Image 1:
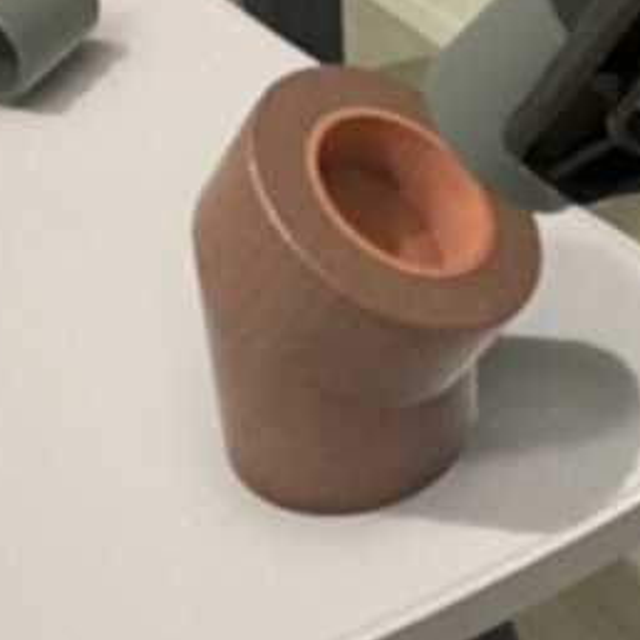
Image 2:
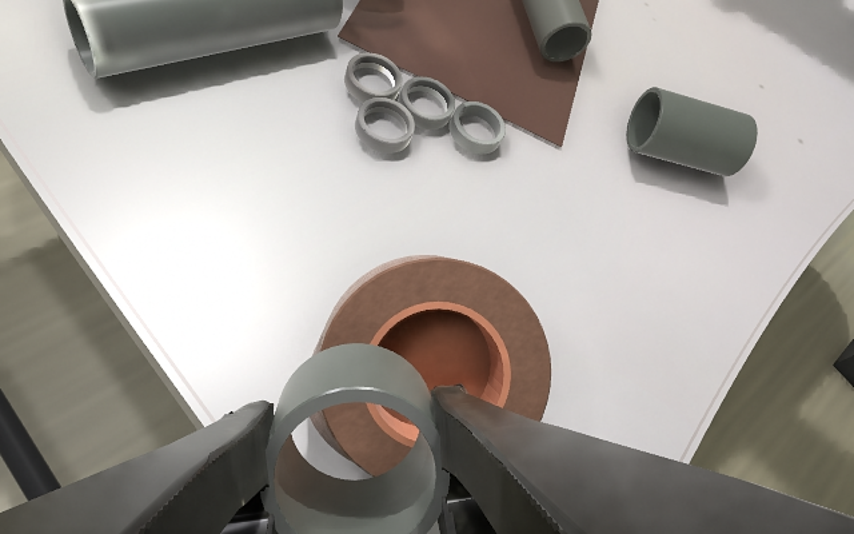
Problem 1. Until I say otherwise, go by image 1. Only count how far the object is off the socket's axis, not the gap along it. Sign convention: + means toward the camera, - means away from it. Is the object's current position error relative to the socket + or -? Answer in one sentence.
The error is +.
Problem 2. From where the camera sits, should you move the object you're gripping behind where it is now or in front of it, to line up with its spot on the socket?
Behind
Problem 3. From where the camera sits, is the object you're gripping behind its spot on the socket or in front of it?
In front
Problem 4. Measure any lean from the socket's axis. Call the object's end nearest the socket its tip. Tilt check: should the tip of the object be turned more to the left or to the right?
right
